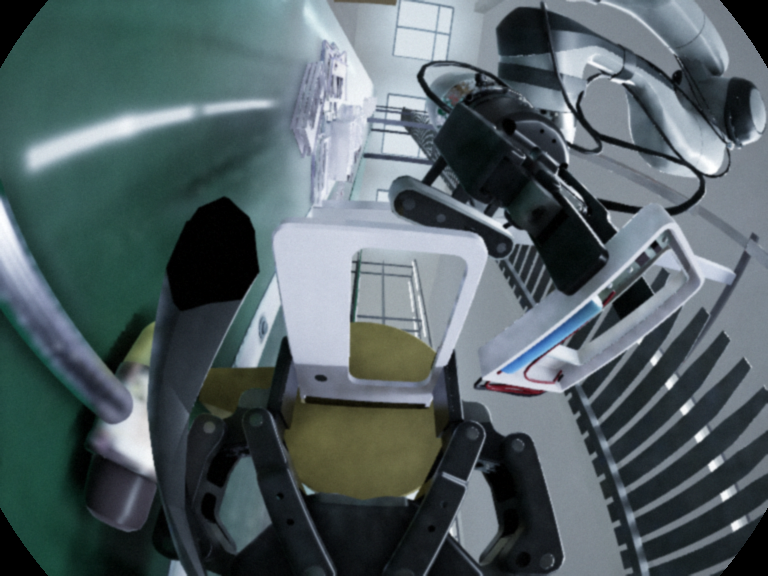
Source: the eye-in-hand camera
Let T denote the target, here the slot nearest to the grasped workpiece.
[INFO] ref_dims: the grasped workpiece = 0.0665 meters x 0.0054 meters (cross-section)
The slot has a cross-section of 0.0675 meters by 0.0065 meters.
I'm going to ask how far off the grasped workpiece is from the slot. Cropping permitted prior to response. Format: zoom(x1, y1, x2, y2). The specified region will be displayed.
zoom(200, 170, 510, 480)
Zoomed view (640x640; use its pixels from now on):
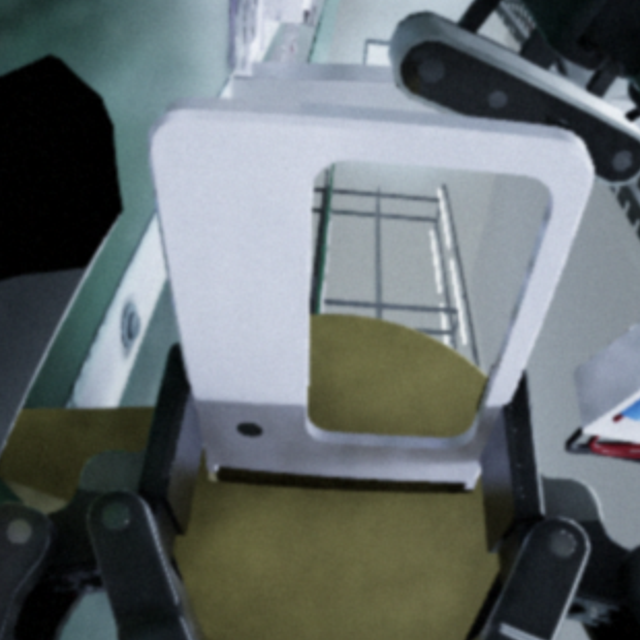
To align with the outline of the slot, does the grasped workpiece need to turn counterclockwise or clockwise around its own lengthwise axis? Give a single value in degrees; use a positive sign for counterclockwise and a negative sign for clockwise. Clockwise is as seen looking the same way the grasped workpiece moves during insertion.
1
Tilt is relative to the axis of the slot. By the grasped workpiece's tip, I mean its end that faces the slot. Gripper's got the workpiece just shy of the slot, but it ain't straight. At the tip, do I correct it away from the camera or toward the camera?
Away
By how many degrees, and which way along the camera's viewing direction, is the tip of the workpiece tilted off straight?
6° toward the camera
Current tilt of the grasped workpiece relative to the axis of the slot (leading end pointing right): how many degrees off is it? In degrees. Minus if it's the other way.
1
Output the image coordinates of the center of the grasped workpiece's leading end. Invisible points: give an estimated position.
[341, 475]
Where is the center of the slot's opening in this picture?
[341, 478]
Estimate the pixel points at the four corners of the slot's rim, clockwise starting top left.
[211, 457], [470, 470], [472, 493], [207, 480]
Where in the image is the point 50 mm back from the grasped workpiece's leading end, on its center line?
[353, 346]
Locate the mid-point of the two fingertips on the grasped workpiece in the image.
[348, 355]
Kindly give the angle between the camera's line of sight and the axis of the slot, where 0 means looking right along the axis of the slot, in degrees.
22 degrees
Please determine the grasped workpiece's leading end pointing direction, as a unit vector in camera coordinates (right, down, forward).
[-0.09, 0.77, 0.64]
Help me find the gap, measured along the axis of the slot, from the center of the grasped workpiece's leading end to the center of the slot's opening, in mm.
3 mm
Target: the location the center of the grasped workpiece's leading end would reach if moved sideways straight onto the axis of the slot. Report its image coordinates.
[342, 474]
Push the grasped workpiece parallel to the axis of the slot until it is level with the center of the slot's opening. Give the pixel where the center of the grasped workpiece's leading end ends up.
[340, 479]
